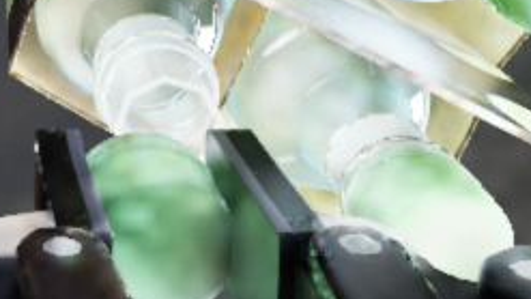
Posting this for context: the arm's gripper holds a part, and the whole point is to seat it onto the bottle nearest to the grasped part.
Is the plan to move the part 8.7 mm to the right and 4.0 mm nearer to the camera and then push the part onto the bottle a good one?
No. Tilt the part's back end 4° to the left, pivoting on its leading end. Then make that move, and push it straight on.
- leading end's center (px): (139, 196)
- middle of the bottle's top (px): (168, 126)
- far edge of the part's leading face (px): (157, 257)
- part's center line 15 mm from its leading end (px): (156, 241)
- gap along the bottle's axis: 15.6 mm
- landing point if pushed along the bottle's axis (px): (129, 156)
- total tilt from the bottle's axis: 4°
